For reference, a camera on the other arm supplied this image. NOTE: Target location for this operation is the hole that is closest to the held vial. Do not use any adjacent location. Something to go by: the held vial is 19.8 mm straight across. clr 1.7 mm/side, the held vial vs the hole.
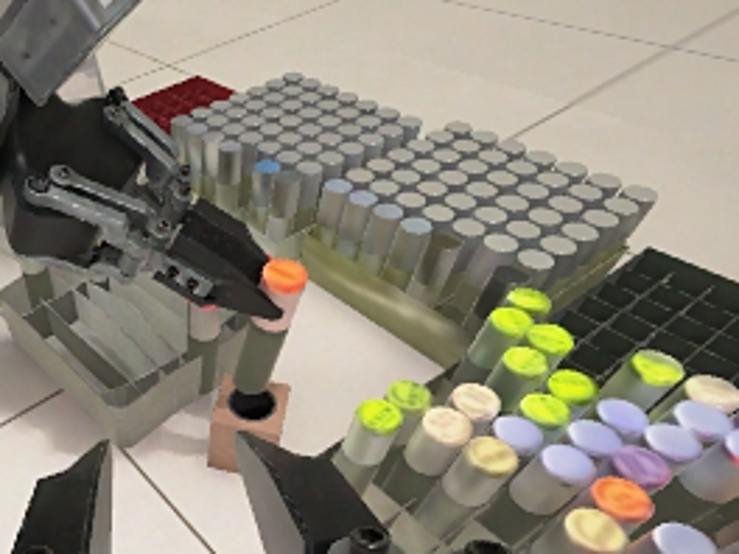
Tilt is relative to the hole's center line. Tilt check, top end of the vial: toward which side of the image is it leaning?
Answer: Right

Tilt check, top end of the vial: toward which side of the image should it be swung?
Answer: Left

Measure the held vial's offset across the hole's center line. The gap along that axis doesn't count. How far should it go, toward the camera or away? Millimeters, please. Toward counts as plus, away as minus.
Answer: +12.4 mm

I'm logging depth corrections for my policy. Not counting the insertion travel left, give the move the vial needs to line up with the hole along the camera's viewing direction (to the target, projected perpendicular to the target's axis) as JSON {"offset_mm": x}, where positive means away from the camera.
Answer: {"offset_mm": -12.4}

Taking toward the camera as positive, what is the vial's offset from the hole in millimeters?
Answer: -12.4 mm

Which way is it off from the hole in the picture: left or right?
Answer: Left

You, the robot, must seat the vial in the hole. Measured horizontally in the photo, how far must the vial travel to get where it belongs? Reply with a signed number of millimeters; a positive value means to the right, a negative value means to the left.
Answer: +3.2 mm

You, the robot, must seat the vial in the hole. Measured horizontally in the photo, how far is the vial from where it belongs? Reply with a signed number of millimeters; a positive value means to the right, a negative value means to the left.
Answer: -3.2 mm
